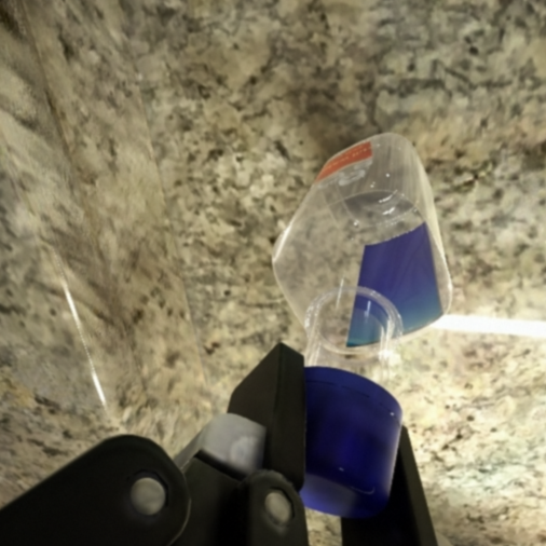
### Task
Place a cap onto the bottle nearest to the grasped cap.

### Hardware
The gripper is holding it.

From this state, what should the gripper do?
Swing the cap's rear end 5° right and 17° to the near side, pivoting on its leading end. Move the cap 3.8 mm to the far side. Then guide it straight on.

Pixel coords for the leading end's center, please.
(340, 401)

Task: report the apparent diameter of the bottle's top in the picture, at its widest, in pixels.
89

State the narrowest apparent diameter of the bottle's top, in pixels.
66

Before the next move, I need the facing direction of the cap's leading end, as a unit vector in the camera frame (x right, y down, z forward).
[0.27, -0.69, 0.68]

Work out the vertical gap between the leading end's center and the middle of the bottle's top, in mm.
14.7

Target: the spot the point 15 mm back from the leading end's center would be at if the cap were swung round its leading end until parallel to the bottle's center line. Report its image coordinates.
(331, 453)

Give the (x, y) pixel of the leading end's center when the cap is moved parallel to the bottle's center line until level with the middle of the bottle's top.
(347, 362)

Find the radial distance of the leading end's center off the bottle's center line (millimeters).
3.8
